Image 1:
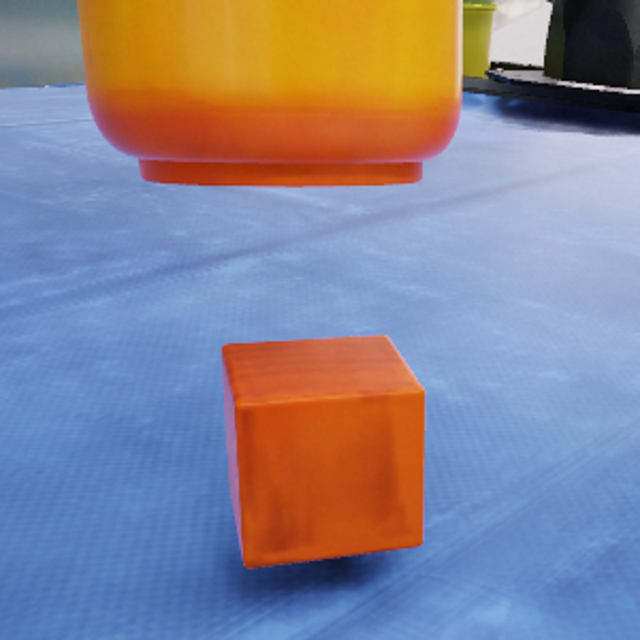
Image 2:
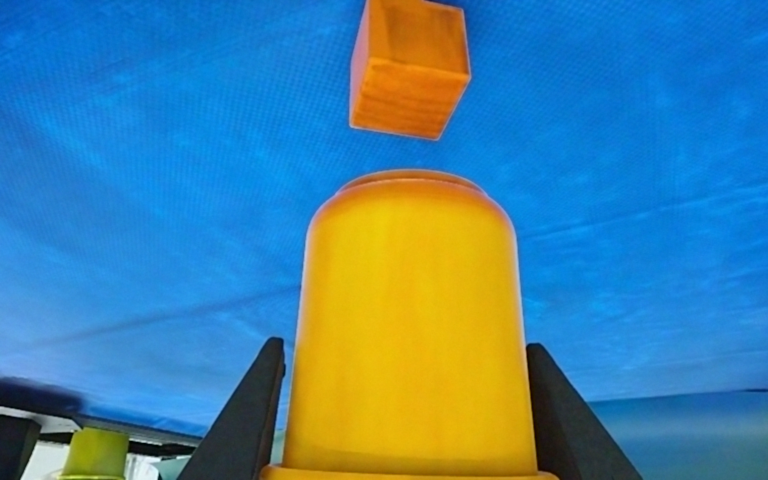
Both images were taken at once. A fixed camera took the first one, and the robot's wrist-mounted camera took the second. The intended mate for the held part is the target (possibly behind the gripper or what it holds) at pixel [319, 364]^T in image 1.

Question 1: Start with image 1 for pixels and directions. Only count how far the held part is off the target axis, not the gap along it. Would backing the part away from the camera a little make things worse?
Yes
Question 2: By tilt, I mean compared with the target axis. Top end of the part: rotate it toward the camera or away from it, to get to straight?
Toward
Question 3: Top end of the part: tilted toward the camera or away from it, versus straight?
Away
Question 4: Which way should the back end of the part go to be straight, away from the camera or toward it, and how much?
Toward the camera, 8 degrees.
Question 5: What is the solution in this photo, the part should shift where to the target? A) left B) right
B
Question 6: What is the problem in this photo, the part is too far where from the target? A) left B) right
A
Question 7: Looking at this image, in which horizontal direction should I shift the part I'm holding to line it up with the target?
To the right.
